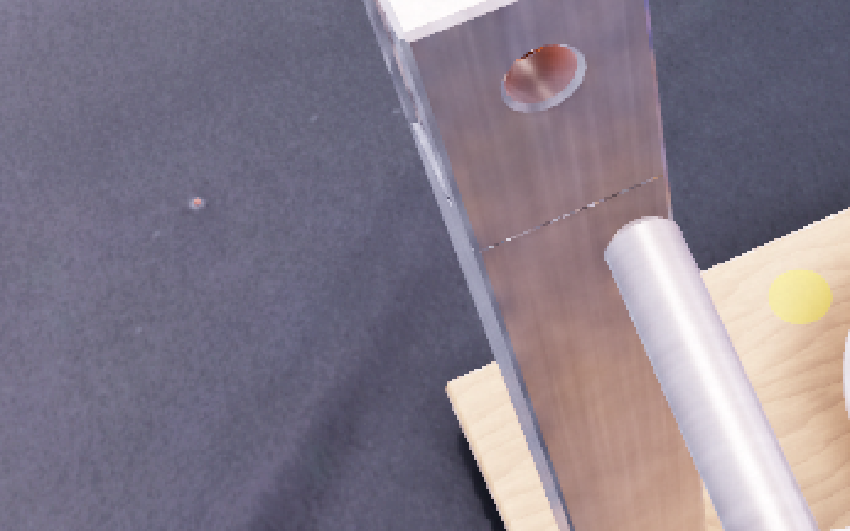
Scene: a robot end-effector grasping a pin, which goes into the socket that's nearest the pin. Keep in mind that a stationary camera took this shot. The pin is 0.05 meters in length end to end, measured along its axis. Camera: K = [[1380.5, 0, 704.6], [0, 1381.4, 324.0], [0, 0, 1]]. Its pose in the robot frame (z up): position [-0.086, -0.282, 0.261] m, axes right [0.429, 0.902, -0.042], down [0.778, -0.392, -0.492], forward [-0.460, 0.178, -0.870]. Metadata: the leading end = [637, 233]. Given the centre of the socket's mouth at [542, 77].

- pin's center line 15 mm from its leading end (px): [714, 402]
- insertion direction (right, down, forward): [-0.43, -0.78, 0.46]
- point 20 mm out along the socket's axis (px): [642, 263]
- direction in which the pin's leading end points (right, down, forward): [-0.38, -0.83, 0.40]
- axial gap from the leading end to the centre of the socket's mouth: 17.6 mm
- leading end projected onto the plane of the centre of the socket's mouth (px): [550, 72]
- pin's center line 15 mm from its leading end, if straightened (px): [723, 391]
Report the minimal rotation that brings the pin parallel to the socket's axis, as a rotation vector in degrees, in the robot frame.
[0, -4, 3]
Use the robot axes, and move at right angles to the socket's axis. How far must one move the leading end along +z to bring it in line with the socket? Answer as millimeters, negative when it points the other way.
-0.2
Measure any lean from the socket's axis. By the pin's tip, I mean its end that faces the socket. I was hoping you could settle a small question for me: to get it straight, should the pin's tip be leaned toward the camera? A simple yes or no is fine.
No
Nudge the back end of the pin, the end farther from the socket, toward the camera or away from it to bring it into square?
Toward the camera
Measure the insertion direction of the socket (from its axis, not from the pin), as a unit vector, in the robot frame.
[-1.00, 0.00, 0.00]
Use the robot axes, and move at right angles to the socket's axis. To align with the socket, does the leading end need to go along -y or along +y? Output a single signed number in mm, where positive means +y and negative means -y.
-0.7
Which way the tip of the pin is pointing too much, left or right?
It points too much to the right.
